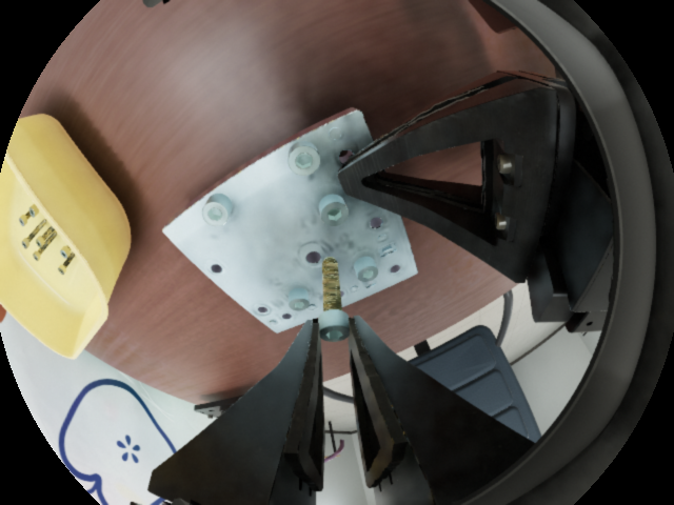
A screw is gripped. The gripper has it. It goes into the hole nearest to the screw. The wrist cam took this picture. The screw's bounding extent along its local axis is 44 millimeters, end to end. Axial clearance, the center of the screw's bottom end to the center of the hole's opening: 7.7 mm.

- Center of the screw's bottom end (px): [330, 261]
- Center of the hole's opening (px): [313, 257]
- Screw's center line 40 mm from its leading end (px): [334, 327]
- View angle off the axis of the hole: 40 deg
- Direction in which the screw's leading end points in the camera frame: [-0.06, -0.63, 0.78]
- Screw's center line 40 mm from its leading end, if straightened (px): [345, 326]
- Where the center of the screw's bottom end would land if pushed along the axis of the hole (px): [327, 251]

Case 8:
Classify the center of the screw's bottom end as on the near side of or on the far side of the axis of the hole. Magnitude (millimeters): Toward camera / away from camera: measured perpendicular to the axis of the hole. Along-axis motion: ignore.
Near side, 2.3 mm

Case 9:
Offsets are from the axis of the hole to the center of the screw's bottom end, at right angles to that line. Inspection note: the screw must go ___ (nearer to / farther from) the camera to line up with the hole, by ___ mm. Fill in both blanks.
Farther from, 2.3 mm

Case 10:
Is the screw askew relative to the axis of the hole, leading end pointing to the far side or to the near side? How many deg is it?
Far side, 1 deg

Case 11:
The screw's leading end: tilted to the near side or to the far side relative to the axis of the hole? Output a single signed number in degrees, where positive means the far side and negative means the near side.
+1

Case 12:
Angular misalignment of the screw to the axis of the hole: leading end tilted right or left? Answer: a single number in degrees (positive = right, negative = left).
+6

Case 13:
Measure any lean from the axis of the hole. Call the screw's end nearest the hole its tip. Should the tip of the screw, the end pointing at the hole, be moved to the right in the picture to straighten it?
No
